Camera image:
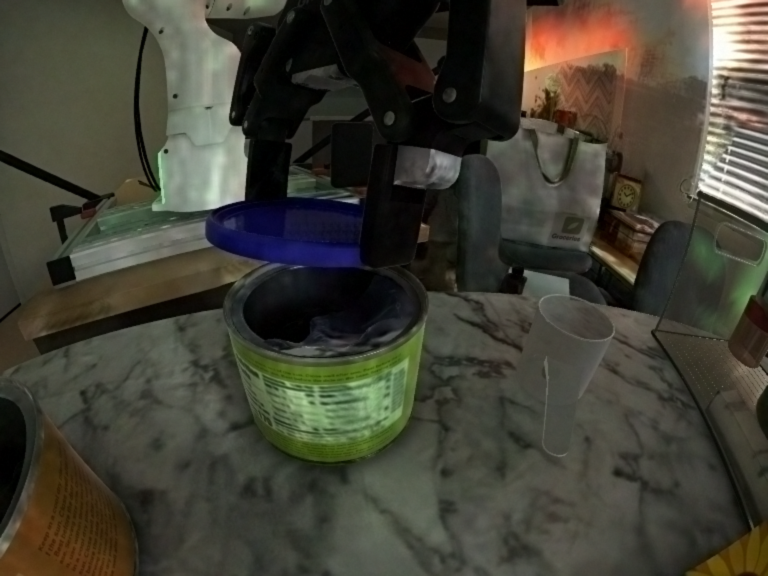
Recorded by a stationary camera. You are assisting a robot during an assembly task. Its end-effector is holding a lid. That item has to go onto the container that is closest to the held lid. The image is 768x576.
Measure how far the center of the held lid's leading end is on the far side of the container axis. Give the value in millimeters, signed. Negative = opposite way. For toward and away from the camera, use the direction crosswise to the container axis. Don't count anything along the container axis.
15
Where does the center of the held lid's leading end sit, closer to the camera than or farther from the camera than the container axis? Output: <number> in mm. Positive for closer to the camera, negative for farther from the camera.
-15
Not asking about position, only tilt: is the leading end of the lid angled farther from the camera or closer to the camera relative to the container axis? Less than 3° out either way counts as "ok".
Closer
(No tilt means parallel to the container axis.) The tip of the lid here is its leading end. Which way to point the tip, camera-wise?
Away from the camera.
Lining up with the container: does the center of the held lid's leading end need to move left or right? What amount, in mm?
5 mm right
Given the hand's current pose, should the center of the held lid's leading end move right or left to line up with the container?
Right
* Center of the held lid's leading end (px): [310, 232]
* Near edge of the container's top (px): [332, 361]
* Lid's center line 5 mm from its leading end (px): [311, 220]
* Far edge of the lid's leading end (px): [311, 212]
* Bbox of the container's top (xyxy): [223, 251, 428, 360]
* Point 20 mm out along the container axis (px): [323, 245]
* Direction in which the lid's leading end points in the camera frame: [-0.14, 0.91, 0.39]
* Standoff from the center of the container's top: 20 mm
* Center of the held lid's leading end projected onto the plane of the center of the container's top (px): [312, 275]
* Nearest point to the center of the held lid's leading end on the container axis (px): [323, 244]
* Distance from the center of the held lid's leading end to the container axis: 16 mm
